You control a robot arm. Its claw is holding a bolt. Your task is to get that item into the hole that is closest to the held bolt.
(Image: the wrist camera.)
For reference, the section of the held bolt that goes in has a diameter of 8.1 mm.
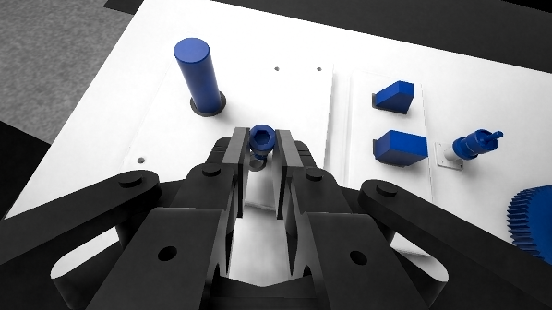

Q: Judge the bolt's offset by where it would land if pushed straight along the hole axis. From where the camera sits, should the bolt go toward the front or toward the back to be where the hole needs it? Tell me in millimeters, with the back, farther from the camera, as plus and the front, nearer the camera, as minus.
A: -4.1 mm

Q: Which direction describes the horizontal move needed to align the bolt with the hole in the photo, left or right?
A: Left

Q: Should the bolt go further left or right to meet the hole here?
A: left

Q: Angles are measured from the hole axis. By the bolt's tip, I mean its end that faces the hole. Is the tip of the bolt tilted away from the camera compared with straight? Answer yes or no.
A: yes

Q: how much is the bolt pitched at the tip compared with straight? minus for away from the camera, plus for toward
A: -7.2°

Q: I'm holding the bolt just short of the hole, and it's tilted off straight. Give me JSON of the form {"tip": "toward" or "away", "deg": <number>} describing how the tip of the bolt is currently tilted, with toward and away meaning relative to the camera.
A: {"tip": "away", "deg": 7.2}
